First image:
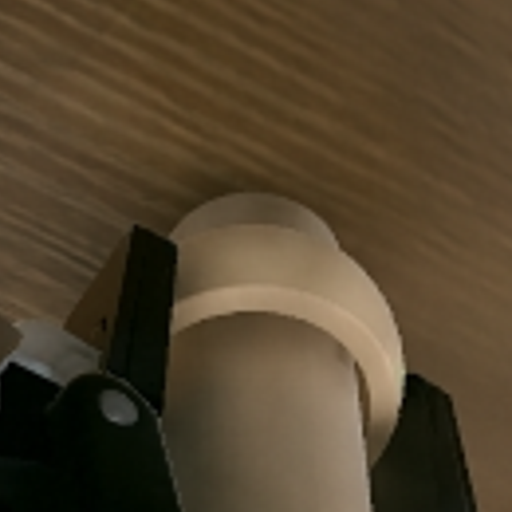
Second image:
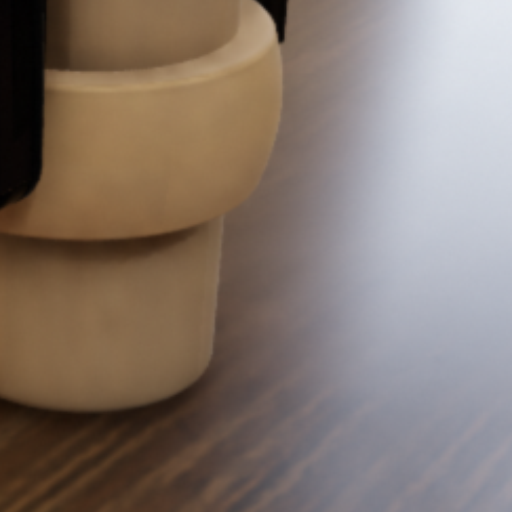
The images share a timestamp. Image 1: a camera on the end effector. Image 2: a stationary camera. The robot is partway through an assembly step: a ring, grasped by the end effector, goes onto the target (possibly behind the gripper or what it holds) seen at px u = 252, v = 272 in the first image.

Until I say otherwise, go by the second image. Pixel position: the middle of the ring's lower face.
[68, 158]
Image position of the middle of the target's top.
[78, 340]
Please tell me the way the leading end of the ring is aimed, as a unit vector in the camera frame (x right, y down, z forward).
[-0.04, 0.88, 0.48]
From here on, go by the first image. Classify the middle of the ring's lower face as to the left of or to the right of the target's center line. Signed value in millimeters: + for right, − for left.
0
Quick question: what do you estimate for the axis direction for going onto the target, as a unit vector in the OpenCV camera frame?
[-0.06, -0.49, 0.87]
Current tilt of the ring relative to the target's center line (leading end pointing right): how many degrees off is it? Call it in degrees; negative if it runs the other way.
0
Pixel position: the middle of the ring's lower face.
[252, 340]
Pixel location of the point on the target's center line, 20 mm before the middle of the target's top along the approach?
[252, 344]
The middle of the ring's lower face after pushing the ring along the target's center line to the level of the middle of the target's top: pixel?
[252, 262]
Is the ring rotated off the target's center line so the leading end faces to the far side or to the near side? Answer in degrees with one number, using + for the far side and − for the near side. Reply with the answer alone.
-1
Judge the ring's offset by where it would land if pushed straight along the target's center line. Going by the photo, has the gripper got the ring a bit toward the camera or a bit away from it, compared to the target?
A bit toward the camera, 2 mm.
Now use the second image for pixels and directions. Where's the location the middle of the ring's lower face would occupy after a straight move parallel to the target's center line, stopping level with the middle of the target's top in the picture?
[60, 339]
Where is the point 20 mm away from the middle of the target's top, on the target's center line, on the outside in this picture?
[85, 172]
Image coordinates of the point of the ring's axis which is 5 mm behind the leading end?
[70, 113]
